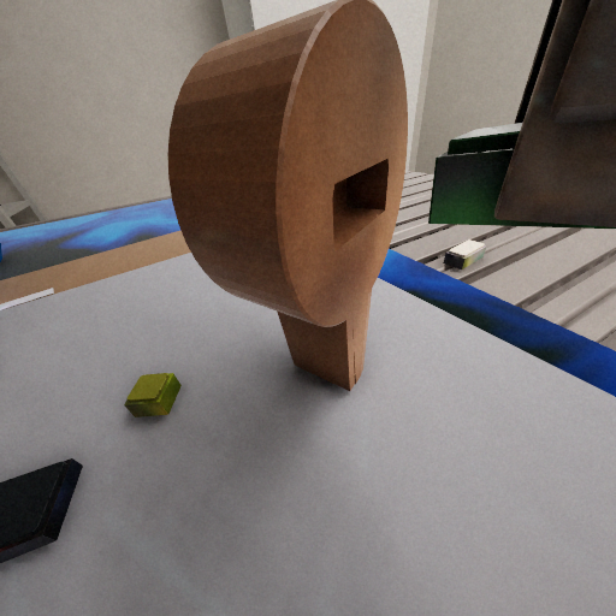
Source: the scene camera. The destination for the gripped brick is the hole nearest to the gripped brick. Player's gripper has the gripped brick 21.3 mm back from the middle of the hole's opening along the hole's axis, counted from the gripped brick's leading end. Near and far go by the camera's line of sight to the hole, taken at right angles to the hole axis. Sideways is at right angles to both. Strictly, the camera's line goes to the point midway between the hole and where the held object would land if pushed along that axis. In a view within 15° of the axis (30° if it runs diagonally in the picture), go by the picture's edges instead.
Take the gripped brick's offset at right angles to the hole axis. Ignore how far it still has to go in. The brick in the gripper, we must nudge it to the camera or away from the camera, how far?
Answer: Away from the camera, 10.0 mm.

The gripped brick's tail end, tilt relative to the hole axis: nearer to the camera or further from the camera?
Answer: nearer

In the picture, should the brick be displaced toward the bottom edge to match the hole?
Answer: Yes

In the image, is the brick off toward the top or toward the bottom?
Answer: Top

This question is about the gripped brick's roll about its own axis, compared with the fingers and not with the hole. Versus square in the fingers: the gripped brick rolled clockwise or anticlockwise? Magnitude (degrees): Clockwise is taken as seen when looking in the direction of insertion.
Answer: 0°

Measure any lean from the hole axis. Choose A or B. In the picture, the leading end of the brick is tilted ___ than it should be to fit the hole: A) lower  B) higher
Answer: A

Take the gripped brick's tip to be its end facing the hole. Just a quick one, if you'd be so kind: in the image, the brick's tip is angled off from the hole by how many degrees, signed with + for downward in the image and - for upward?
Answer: +4°

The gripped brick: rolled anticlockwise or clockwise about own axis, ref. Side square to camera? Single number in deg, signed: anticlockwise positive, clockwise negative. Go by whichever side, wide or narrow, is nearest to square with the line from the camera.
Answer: 7
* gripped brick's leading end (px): [451, 169]
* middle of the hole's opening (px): [364, 200]
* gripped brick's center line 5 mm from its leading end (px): [482, 167]
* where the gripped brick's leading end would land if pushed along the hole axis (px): [351, 169]
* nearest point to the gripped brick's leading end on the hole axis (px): [449, 205]
